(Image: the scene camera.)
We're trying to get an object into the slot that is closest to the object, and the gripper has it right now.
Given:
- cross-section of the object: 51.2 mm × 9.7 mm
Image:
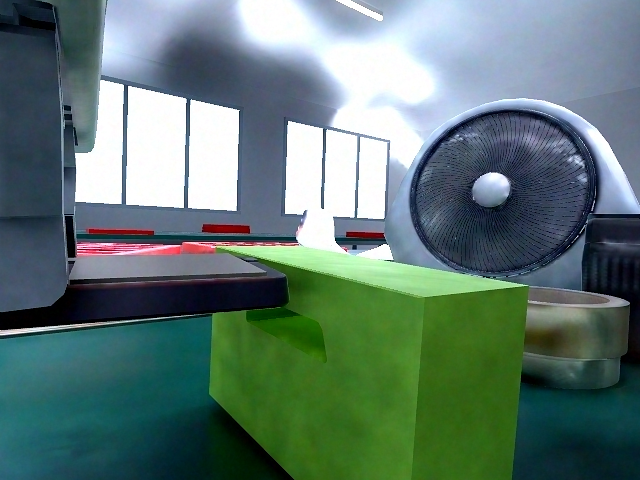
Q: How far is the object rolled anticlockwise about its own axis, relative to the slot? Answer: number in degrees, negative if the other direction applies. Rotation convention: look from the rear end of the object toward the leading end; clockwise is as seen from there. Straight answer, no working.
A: -1
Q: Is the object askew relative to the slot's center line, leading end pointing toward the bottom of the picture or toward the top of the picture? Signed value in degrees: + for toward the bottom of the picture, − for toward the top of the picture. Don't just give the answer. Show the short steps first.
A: Leading end at (267, 276)
50 mm back along its center line: (102, 283)
If it were straight, that would be at (104, 284)
The difference has a component of 2.8 px toward the top of the picture
At about 3.6 px/mm, that's 2.8 / 3.6 = 0.8 mm
Its rear end leans asin(0.8 / 50) = 1° that way, so its leading end points toward the bottom of the picture
Final answer: +1
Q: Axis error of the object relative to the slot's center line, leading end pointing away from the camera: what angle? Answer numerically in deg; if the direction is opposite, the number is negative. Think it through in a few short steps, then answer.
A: If it were straight, the object would be seen about 61° from end-on
It's seen about 70° from end-on
Its rear end leans 70 - 61 = 9° further from the camera, so its leading end points nearer to the camera
Final answer: -9
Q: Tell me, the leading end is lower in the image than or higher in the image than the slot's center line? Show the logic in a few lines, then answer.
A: Leading end at (267, 276), slot at (281, 323)
Gap along the axis ≈ 4.5 mm
Pushed straight in, it lands at (278, 275)
Its miss has a component of 47.5 px toward the top of the picture
Scale that way ≈ 2.92 px/mm
Offset = 47.5 / 2.92 = 16.3 mm
Final answer: Higher
